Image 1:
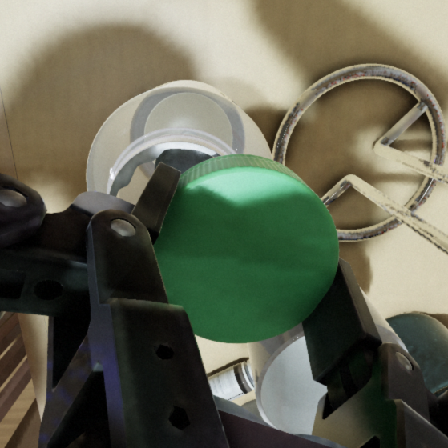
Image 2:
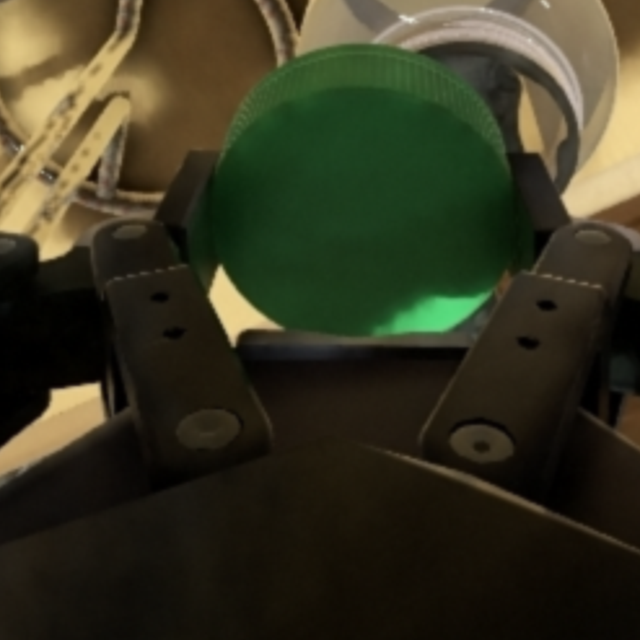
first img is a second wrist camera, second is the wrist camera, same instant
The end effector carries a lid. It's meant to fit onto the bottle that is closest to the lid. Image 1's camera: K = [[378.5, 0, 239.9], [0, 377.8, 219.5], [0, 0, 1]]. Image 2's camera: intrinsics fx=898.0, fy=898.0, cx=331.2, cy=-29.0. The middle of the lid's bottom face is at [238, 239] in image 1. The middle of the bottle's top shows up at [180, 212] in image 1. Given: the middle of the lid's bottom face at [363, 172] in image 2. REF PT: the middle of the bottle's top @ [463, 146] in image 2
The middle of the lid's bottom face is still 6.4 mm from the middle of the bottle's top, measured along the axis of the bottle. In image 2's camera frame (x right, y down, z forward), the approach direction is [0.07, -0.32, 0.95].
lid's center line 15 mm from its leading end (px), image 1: [242, 258]
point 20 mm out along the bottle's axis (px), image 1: [177, 235]
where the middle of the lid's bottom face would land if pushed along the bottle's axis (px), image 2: [364, 156]
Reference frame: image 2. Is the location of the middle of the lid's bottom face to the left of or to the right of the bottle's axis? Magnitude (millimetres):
left, 21.0 mm
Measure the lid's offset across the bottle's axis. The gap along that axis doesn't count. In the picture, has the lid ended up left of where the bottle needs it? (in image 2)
Yes
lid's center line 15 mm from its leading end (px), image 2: [362, 214]
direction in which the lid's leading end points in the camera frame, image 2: [0.06, -0.33, 0.94]
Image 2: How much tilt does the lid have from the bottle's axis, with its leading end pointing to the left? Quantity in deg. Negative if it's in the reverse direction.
1
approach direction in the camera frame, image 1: [-0.11, -0.37, 0.92]
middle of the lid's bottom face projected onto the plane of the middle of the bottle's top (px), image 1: [236, 231]
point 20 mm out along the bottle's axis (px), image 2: [470, 198]
